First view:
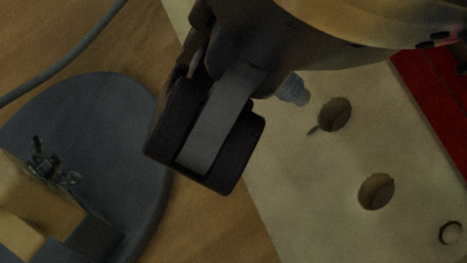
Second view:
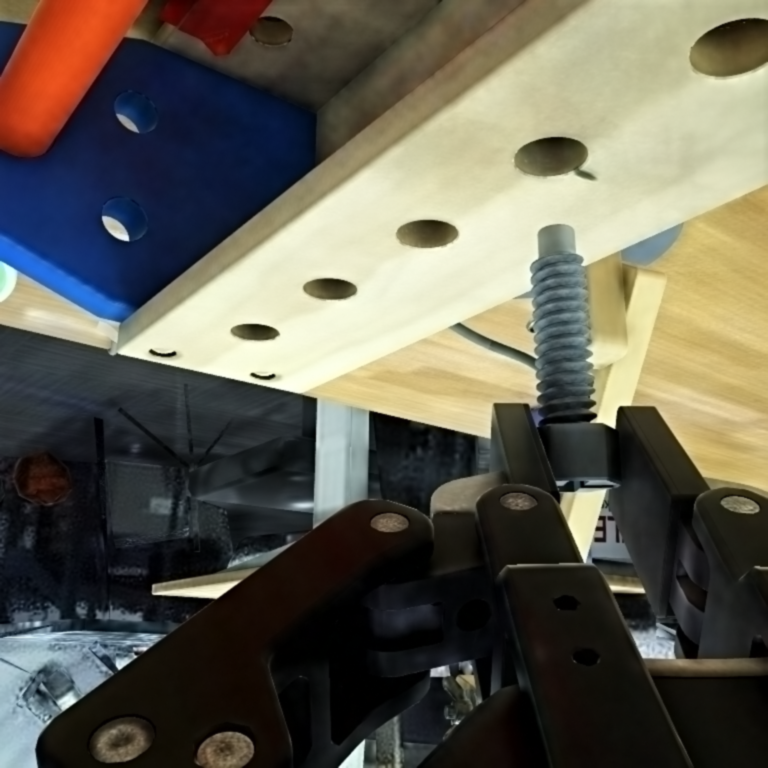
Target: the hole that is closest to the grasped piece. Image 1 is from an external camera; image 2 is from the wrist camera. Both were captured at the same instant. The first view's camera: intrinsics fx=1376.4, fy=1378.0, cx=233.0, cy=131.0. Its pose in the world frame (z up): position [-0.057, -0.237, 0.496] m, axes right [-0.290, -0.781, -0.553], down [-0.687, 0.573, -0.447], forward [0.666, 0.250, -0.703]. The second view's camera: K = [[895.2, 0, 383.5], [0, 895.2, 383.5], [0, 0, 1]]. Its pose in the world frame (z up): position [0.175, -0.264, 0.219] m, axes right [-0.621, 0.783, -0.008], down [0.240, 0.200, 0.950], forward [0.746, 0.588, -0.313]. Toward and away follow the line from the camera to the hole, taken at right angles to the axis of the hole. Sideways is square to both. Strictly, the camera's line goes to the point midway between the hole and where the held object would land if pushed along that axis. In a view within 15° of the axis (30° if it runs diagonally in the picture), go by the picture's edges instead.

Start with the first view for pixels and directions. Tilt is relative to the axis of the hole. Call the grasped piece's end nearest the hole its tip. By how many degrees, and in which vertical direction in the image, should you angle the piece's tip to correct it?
2° down
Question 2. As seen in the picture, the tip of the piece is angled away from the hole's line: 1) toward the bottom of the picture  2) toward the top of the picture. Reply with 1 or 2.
2
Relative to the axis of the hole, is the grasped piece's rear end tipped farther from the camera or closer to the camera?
farther
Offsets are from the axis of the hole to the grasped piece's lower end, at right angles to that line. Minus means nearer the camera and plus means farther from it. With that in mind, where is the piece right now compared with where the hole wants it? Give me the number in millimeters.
+5 mm
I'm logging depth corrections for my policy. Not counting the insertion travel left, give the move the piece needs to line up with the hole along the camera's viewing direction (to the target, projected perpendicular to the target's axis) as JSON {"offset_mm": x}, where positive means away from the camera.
{"offset_mm": -5}
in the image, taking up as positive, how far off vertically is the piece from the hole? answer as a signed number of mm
-3 mm
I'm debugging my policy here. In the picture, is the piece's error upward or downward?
Downward
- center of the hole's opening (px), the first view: (334, 114)
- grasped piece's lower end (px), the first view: (303, 98)
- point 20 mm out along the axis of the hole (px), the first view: (306, 88)
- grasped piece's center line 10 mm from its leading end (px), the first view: (287, 86)
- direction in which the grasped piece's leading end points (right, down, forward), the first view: [0.61, 0.44, 0.66]
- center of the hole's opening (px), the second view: (550, 158)
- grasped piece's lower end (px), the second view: (555, 230)
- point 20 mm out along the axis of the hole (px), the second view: (556, 249)
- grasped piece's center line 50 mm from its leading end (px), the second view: (571, 480)
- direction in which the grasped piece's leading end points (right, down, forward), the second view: [-0.01, -0.97, 0.25]
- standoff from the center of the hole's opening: 13 mm
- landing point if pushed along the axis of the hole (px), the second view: (552, 174)
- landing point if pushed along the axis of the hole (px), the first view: (321, 114)
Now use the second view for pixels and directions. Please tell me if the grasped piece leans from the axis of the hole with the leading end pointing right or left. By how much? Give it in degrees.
0 deg
